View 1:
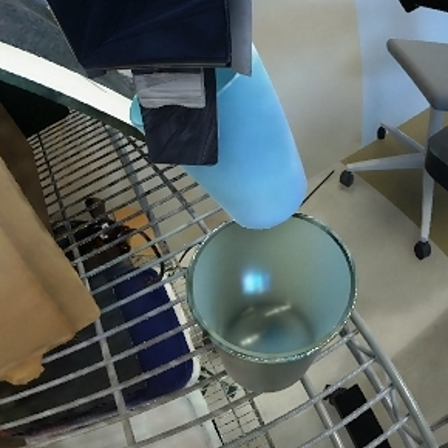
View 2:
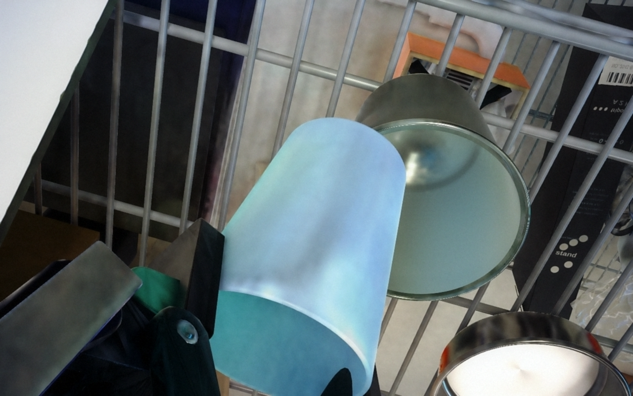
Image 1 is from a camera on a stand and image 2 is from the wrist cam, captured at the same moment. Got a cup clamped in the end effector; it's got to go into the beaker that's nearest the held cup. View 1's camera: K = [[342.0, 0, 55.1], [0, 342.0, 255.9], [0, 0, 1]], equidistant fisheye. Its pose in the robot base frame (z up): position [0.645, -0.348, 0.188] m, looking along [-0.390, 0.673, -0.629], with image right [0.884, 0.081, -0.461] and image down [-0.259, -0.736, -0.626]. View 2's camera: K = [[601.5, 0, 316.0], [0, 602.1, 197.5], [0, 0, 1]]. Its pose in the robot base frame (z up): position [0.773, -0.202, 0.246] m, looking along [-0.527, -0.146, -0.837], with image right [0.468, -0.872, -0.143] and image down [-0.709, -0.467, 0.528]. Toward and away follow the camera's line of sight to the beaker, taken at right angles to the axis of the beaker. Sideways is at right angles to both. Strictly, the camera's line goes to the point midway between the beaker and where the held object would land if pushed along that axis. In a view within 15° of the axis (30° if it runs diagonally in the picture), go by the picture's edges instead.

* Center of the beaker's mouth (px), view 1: [271, 273]
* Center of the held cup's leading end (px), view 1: [267, 194]
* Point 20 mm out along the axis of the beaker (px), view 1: [271, 240]
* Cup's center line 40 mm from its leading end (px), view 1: [228, 127]
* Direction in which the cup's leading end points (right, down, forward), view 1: [0.72, 0.52, 0.46]
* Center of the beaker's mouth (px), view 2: [417, 219]
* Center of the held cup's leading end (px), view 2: [345, 164]
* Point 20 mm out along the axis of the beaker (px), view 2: [417, 254]
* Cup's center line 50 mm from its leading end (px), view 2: [293, 295]
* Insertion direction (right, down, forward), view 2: [0.14, -0.53, 0.84]
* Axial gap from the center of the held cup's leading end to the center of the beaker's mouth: 10.6 mm
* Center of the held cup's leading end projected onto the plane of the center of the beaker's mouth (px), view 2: [348, 149]
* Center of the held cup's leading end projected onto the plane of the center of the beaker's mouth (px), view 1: [268, 211]
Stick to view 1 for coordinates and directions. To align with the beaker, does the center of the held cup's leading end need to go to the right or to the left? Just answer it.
Right
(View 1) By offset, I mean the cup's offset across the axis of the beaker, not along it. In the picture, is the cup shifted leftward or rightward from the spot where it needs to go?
It's shifted leftward.
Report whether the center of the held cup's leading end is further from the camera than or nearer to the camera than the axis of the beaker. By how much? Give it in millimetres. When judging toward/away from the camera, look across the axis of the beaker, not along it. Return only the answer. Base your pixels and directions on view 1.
Further, 35.7 mm
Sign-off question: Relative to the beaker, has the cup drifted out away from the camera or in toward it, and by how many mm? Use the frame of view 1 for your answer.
Out away from the camera, 35.7 mm
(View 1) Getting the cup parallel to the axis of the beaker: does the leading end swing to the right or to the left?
Left
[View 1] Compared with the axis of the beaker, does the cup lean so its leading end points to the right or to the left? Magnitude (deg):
Right, 18 degrees
